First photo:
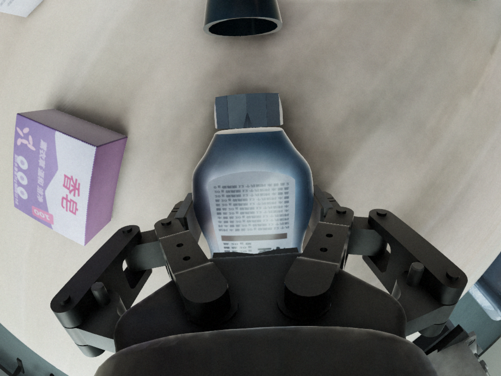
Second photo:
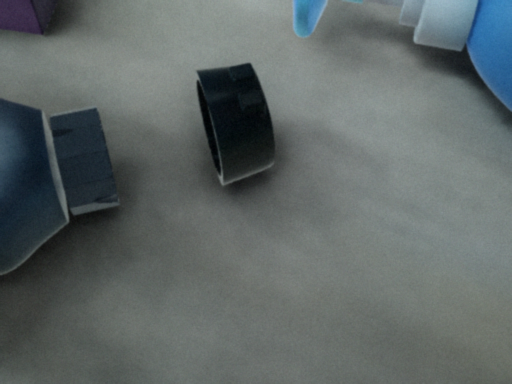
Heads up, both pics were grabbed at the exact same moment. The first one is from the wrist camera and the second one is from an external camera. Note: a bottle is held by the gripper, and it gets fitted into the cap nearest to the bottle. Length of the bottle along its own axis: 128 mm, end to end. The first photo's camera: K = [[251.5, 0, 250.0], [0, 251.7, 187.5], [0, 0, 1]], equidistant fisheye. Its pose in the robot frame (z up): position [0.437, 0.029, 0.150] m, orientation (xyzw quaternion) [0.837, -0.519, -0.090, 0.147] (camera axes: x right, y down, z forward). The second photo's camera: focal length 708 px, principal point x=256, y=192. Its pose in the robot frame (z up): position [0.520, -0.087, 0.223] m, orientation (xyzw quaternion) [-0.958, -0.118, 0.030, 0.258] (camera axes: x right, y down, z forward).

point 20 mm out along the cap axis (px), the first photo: x=245, y=65
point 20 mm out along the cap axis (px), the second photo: x=152, y=141
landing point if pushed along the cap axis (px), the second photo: x=209, y=131
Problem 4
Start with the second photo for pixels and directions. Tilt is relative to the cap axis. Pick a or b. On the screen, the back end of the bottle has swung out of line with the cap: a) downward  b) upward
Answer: b
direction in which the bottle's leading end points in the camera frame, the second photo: [0.96, -0.21, 0.18]
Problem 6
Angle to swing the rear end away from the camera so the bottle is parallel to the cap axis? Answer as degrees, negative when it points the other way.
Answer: 3
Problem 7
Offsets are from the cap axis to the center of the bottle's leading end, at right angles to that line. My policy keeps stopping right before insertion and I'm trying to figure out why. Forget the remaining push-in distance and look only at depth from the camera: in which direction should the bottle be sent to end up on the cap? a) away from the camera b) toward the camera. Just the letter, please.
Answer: b
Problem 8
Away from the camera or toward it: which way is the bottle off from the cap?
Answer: away
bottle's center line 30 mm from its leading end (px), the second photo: x=20, y=173
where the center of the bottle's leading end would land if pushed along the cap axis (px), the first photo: x=243, y=29
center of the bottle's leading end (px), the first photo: x=247, y=95
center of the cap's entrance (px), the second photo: x=208, y=128
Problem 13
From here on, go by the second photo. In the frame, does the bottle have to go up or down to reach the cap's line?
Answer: It has to go up in the frame.
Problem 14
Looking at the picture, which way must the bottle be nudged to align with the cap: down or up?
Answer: Up
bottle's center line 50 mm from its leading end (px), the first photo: x=252, y=188
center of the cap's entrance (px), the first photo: x=242, y=28
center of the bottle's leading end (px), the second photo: x=108, y=155
